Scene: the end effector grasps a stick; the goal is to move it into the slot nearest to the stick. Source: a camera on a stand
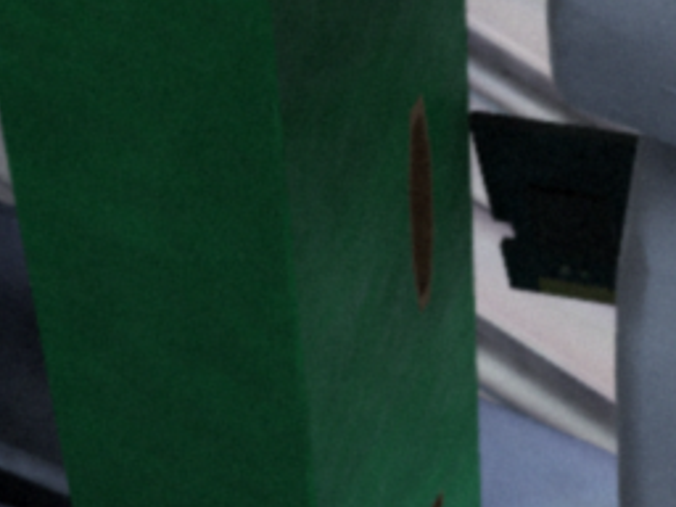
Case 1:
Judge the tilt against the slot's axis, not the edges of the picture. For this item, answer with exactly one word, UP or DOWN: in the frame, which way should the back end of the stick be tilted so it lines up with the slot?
DOWN

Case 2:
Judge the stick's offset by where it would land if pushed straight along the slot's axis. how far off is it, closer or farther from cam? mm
farther, 14.5 mm

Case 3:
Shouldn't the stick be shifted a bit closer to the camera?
Yes

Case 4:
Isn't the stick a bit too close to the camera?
No

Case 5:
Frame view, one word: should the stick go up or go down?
down

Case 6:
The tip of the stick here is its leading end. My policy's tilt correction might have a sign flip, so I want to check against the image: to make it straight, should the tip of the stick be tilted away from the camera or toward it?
The tip should be tilted toward the camera.
